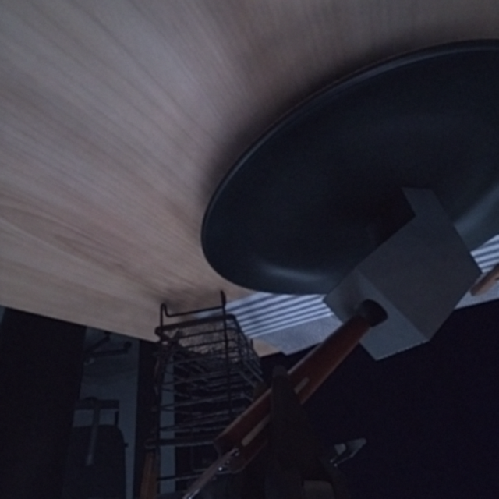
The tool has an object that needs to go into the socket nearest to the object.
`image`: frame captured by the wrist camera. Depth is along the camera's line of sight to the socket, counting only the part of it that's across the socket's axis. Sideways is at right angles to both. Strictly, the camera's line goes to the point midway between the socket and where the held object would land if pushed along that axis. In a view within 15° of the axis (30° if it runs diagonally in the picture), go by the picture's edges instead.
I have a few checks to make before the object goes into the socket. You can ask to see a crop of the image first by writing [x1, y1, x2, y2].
[260, 240, 440, 420]
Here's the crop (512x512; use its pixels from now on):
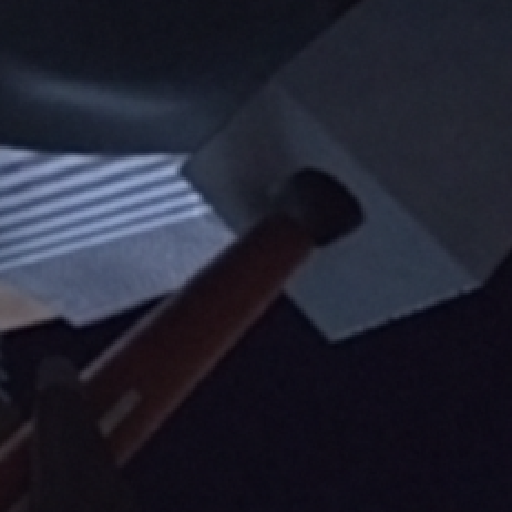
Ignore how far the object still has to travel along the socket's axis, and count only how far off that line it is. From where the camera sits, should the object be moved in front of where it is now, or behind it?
in front
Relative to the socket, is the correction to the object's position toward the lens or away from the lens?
Toward the lens
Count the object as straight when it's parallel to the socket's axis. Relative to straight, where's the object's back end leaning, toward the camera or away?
It's leaning toward the camera.
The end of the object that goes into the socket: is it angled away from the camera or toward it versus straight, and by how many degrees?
Away from the camera, 22°
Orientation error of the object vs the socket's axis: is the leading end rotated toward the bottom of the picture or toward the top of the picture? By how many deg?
0 degrees
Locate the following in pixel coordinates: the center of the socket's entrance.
(316, 206)
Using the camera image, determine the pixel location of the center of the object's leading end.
(275, 244)
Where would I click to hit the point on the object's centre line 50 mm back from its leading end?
(140, 377)
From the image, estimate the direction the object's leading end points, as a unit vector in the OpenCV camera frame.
[0.66, -0.21, 0.72]
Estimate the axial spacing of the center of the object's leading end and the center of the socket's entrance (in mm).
3.2 mm
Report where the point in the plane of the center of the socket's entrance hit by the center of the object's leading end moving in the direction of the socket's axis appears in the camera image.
(284, 234)
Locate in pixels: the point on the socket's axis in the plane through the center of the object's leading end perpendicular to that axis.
(305, 216)
